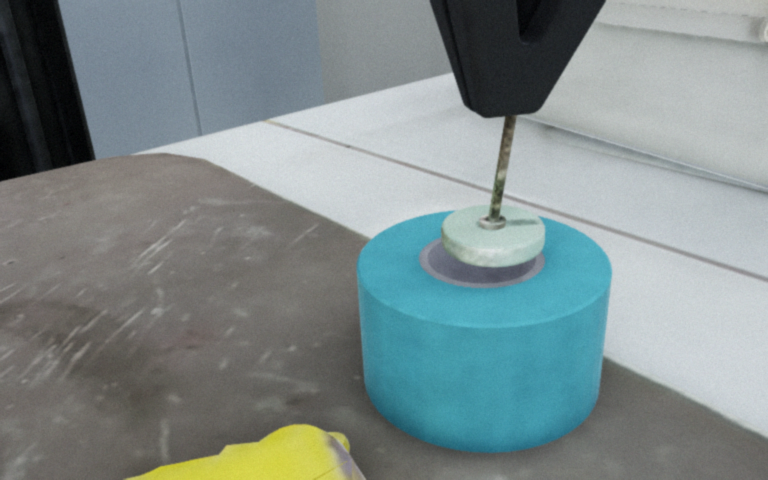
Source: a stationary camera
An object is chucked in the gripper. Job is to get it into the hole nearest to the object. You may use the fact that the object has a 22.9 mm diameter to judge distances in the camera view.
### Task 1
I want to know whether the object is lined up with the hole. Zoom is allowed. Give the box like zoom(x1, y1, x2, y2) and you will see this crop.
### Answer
zoom(300, 60, 600, 360)
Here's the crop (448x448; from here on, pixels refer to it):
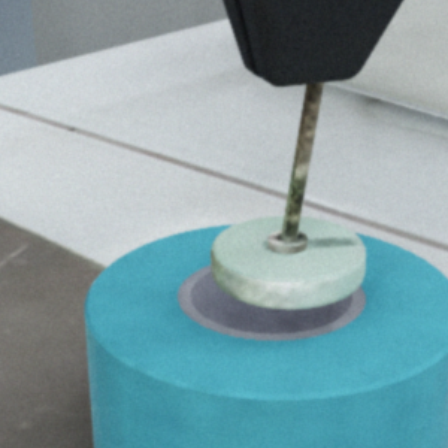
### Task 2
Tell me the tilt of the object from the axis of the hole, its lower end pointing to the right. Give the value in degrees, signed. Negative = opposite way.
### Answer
0
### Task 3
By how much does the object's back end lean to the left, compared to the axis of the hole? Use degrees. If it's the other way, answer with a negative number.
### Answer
0
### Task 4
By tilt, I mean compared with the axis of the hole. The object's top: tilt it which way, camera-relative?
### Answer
Away from the camera.
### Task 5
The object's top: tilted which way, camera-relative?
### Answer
Toward the camera.
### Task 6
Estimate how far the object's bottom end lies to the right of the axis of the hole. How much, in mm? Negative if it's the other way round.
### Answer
2.5
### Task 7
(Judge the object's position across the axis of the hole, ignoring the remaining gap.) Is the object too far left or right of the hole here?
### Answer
right
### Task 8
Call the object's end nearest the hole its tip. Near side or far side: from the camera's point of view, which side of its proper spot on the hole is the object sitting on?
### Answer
Near side
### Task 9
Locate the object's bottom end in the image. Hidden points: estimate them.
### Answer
(287, 273)
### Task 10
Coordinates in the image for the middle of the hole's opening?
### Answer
(270, 294)
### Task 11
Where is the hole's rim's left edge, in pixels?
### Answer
(190, 292)
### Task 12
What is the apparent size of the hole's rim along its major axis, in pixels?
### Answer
161
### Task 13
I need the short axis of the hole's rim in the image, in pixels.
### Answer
73
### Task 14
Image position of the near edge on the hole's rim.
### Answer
(269, 333)
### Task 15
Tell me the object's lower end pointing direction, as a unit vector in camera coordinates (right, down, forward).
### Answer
[0.06, 0.89, 0.46]
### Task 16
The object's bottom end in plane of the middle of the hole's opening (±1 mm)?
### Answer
no
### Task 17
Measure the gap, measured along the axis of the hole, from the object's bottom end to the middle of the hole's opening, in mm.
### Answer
5.4
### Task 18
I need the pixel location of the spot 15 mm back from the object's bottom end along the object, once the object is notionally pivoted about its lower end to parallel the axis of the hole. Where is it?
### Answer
(289, 181)
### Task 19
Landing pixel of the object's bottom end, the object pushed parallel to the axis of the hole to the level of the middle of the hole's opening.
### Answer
(286, 305)
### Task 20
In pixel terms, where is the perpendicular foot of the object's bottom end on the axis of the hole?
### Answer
(271, 263)
